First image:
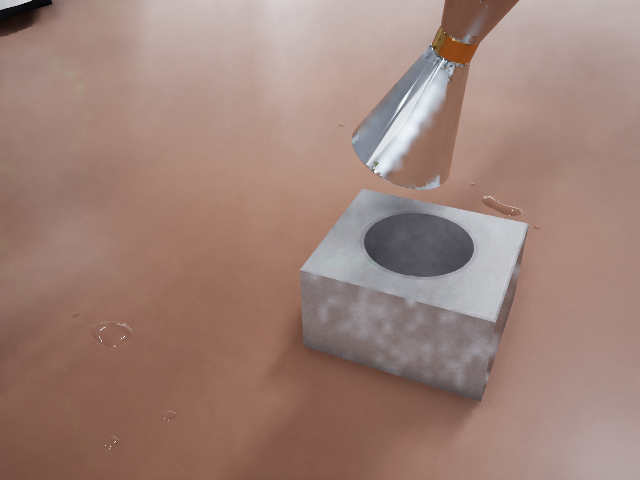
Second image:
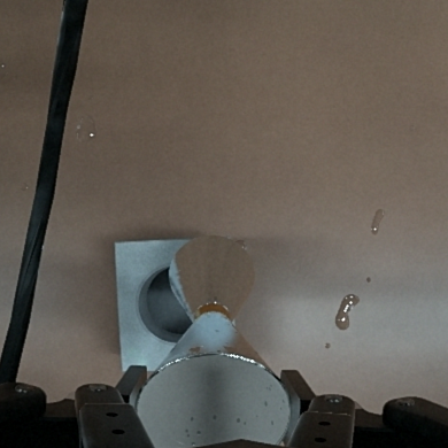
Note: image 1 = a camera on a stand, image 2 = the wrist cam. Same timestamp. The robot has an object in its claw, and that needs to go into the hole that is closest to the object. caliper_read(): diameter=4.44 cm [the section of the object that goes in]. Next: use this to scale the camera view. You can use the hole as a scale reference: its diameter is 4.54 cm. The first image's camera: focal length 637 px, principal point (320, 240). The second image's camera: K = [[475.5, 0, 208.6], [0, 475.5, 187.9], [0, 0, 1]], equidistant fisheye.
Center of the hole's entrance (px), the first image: (418, 242)
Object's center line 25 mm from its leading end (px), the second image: (212, 295)
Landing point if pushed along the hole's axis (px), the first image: (397, 209)
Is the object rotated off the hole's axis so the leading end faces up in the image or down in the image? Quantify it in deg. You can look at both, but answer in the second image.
Up, 20.7 deg
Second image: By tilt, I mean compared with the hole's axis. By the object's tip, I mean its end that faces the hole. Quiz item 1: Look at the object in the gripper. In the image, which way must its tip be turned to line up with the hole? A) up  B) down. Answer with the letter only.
B
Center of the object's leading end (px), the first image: (400, 153)
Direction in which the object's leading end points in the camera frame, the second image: [0.00, -0.20, 0.98]
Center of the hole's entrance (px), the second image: (177, 304)
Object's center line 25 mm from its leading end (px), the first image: (424, 105)
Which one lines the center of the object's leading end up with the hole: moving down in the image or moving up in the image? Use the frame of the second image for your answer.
Down
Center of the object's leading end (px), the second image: (211, 275)
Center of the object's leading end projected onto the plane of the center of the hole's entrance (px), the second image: (211, 274)
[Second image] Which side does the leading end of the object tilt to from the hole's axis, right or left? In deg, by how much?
0.0 deg
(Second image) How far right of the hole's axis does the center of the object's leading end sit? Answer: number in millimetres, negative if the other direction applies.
19.8
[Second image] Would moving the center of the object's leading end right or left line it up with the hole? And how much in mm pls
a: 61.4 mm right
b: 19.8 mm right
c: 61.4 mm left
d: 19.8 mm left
d
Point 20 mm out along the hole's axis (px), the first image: (421, 202)
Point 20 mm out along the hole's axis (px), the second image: (174, 307)
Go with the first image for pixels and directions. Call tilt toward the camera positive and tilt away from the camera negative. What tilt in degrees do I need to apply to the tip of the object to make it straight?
+7.2°
